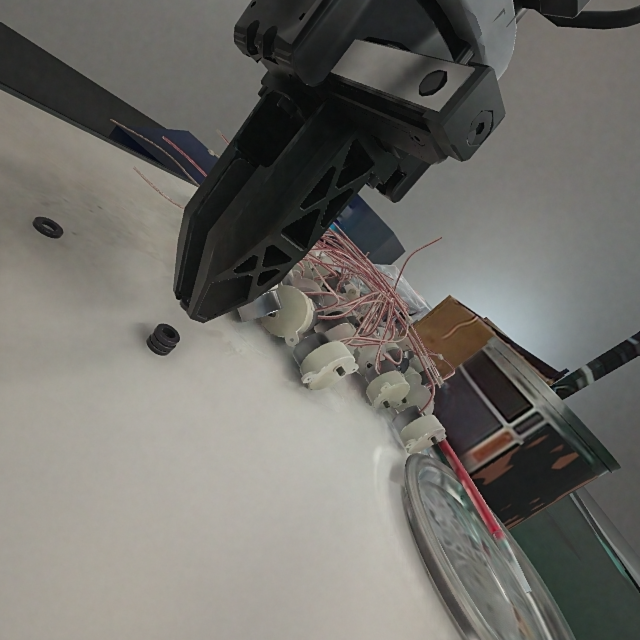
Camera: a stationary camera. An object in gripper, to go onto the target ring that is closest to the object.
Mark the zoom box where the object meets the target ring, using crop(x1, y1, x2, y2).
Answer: crop(130, 260, 230, 360)
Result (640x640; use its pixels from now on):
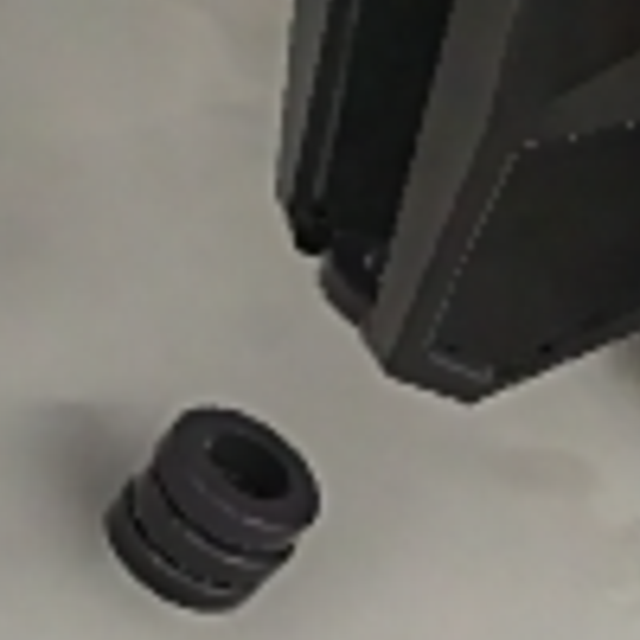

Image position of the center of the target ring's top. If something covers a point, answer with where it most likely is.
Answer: (250, 465)

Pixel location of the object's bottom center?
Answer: (398, 305)

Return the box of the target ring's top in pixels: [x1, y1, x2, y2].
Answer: [174, 403, 323, 527]

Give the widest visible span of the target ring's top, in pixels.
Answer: 171 px

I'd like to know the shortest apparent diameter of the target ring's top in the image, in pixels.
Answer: 92 px

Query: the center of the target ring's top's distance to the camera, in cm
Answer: 14.4 cm

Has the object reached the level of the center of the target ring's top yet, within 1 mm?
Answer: no

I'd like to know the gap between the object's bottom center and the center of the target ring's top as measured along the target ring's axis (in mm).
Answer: 14 mm

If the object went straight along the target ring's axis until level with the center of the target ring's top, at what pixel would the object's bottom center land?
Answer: (248, 467)

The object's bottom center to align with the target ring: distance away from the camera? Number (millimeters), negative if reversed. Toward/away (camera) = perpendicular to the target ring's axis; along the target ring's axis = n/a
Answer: 0

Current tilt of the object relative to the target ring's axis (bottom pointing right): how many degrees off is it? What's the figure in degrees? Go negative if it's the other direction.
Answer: 13.3
